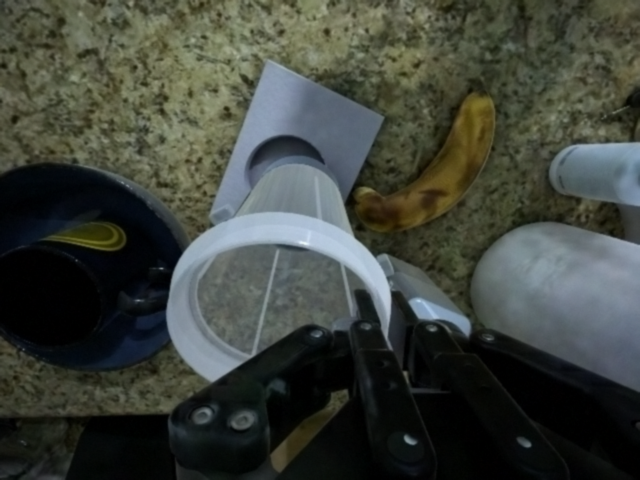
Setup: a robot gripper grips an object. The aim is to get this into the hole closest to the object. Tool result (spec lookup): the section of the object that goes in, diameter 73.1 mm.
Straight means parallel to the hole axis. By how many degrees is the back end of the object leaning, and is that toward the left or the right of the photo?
2°, toward the left.
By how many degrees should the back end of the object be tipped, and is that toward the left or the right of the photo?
2°, toward the right.
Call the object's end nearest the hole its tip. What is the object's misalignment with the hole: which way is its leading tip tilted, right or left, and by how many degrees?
Right, 2 degrees
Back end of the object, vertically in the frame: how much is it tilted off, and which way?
16°, down
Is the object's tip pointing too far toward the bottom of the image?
No
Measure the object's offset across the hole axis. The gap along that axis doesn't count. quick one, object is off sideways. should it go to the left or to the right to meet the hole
to the left
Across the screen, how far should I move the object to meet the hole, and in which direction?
11.1 mm to the left
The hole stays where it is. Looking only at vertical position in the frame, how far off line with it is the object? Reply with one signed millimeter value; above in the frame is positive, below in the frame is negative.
-13.2 mm
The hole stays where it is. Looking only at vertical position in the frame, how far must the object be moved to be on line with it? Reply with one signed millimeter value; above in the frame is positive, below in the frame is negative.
+13.2 mm
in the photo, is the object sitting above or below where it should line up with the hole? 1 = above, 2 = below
2
